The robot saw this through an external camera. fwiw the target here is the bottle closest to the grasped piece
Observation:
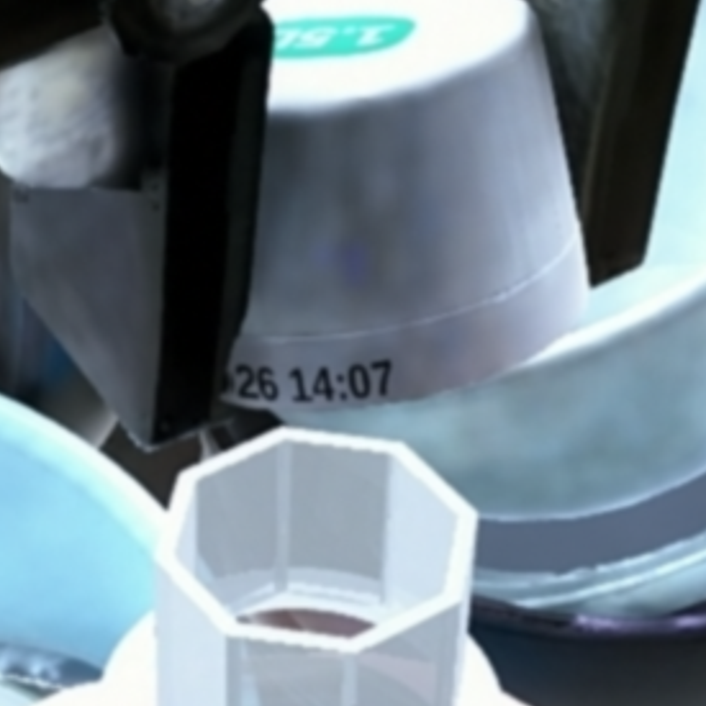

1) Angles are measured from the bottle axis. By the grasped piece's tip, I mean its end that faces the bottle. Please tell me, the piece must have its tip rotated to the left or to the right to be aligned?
To the left.

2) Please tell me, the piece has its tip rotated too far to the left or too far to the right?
Too far to the right.

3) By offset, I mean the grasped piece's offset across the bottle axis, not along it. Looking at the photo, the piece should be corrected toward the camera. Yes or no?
Yes

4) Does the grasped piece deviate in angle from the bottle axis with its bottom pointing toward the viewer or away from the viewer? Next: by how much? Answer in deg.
17 deg toward

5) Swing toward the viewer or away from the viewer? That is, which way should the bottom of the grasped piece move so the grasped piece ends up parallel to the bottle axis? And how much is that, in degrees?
17 deg away

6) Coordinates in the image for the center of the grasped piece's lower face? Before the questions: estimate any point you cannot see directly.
(374, 322)

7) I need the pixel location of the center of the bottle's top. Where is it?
(316, 534)

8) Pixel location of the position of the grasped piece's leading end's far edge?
(388, 243)

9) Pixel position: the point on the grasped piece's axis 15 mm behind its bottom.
(343, 129)

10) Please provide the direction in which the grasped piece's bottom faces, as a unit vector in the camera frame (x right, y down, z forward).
[0.16, 0.89, 0.44]

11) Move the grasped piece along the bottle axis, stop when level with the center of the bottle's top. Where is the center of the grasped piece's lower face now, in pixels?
(363, 516)
